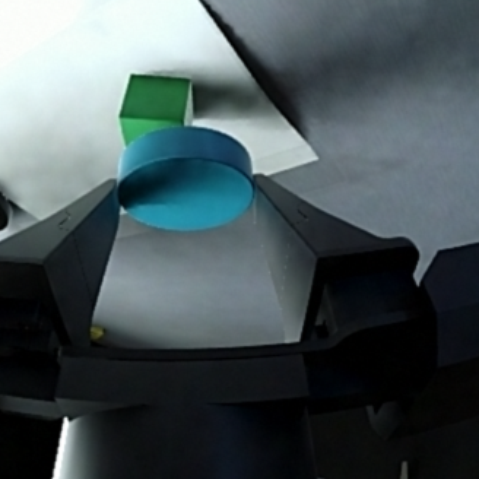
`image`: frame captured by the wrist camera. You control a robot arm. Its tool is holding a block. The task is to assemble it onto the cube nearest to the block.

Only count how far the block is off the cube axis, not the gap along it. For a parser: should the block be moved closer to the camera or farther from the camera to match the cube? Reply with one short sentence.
It should be moved farther from the camera.

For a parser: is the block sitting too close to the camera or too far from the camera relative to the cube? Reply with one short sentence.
It is too close to the camera.

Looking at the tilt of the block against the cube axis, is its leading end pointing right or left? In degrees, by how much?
left, 6.8 deg

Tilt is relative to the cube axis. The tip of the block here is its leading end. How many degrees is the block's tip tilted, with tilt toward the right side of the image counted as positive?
-6.8°

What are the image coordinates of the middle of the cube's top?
[153, 140]

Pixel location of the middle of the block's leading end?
[185, 167]

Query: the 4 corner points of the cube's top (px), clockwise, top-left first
[116, 117], [184, 121], [187, 162], [126, 157]

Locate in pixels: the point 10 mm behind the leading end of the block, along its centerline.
[185, 188]

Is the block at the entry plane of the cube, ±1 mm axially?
no

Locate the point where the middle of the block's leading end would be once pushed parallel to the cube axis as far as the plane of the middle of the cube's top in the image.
[189, 140]

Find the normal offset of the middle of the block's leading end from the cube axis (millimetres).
15 mm
